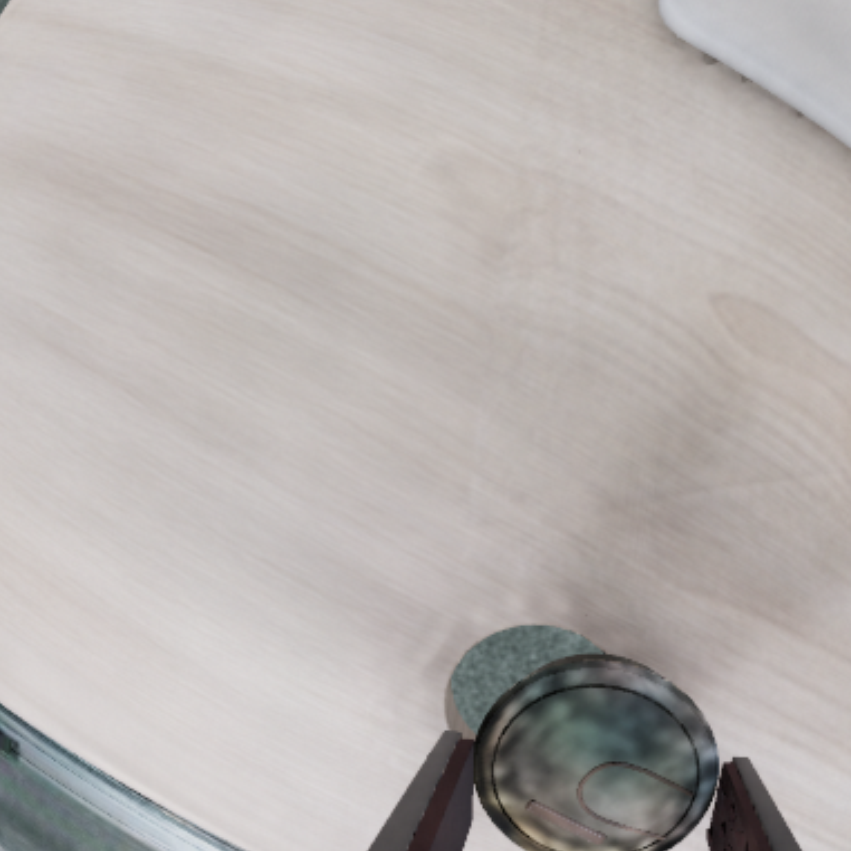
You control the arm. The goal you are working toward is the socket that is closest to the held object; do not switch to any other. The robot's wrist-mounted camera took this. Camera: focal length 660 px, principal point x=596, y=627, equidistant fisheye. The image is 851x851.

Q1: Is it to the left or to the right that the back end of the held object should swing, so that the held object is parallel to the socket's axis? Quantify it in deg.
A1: Right, 7 degrees
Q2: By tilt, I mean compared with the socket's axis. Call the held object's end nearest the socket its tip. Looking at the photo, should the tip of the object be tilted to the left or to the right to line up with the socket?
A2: To the left.
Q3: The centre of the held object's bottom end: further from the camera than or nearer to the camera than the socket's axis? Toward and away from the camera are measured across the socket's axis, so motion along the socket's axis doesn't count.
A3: Nearer
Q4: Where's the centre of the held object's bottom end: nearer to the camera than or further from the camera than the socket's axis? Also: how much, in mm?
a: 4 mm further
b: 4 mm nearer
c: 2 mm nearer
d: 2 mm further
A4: c
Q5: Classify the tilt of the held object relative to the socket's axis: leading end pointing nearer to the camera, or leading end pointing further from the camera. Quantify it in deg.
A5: Further, 1 degree
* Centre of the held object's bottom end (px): x=594, y=743
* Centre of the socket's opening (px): x=535, y=710
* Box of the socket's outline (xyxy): [444, 624, 625, 785]
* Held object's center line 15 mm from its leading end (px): x=593, y=781
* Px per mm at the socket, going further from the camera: 3.6
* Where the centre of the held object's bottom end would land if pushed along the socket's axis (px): x=585, y=697
